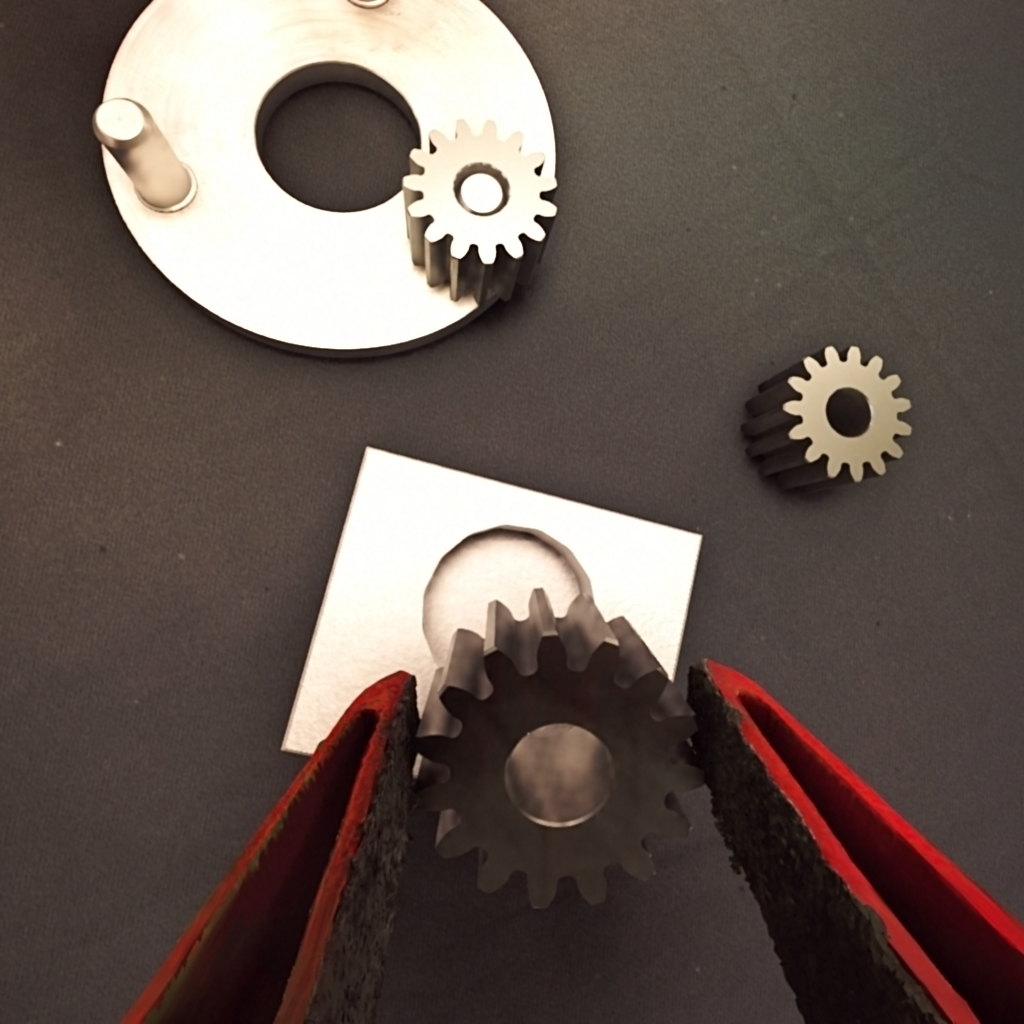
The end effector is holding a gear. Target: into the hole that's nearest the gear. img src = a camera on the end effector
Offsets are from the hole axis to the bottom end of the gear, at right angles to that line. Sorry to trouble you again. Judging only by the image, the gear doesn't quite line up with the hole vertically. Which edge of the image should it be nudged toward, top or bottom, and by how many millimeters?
Top, 13.0 mm
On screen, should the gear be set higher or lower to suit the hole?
higher
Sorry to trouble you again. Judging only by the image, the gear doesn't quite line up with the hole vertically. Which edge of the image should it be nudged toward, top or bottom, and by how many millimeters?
Top, 13.0 mm
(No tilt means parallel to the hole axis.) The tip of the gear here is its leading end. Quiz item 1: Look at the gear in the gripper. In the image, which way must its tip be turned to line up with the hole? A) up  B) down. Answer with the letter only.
B
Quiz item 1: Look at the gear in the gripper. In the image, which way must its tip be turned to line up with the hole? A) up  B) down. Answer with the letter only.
B
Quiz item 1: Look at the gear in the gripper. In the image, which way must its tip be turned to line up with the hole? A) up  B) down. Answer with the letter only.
B
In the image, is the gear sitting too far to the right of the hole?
Yes
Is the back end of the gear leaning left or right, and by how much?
Left, 6°
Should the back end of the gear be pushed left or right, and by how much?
Right, 6°
